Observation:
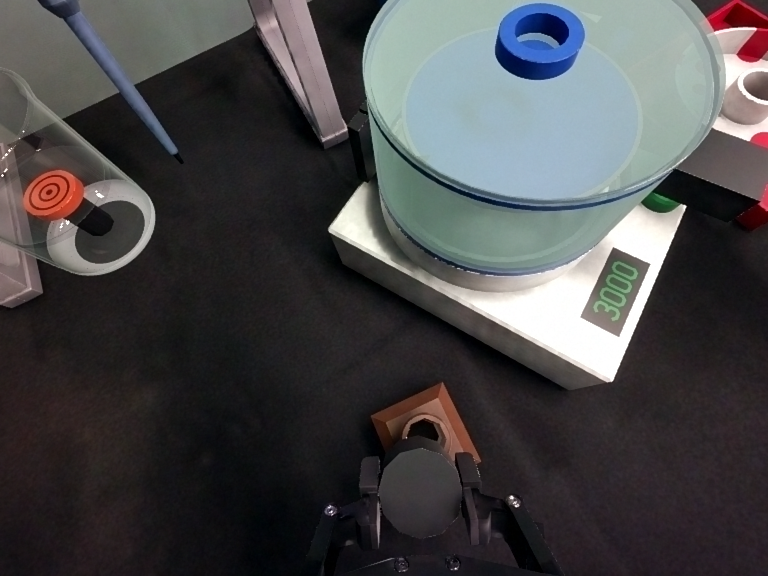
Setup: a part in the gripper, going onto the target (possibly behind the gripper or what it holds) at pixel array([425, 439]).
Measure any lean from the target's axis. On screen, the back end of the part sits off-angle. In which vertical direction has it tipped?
Down
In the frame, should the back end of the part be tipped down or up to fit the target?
up
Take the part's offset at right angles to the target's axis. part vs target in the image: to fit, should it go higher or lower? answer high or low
high
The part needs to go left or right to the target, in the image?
Right
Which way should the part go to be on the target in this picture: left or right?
right
